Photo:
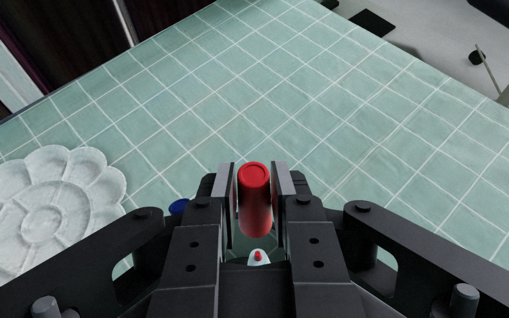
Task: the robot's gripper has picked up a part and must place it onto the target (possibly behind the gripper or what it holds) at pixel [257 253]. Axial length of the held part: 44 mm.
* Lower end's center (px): x=255, y=222
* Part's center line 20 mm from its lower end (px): x=254, y=203
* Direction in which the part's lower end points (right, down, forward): [0.02, 0.60, 0.80]
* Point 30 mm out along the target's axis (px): x=255, y=234
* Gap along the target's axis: 24 mm
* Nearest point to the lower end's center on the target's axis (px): x=255, y=238
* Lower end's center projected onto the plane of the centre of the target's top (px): x=257, y=238
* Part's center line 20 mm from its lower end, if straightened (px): x=253, y=205

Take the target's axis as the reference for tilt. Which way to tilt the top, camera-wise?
Toward the camera.

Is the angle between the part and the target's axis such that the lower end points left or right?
Left

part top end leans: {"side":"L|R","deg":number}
{"side":"R","deg":2}

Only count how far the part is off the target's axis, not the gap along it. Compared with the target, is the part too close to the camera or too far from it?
Too far

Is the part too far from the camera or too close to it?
Too far from the camera, by 8 mm.
